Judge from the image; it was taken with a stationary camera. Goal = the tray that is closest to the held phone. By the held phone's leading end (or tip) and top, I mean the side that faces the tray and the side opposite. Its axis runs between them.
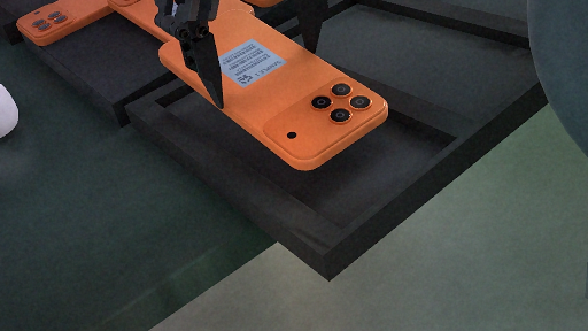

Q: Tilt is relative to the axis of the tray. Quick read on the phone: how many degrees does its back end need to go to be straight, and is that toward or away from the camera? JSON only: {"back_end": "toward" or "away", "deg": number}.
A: {"back_end": "away", "deg": 9.7}
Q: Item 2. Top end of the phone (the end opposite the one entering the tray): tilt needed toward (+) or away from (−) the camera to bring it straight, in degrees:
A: -9.7°
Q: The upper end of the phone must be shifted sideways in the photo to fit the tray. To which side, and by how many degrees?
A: Left, 5.8°
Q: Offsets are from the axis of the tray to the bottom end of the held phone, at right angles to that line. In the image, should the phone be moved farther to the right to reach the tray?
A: Yes
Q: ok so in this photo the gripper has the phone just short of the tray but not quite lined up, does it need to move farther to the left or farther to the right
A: farther to the right
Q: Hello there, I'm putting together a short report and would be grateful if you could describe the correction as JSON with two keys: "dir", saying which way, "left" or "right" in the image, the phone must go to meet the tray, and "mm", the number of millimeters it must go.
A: {"dir": "right", "mm": 8.3}
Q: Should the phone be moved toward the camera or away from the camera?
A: toward the camera
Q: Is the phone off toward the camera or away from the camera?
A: away from the camera
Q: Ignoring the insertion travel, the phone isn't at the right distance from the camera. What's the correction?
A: Bring it closer to the camera.
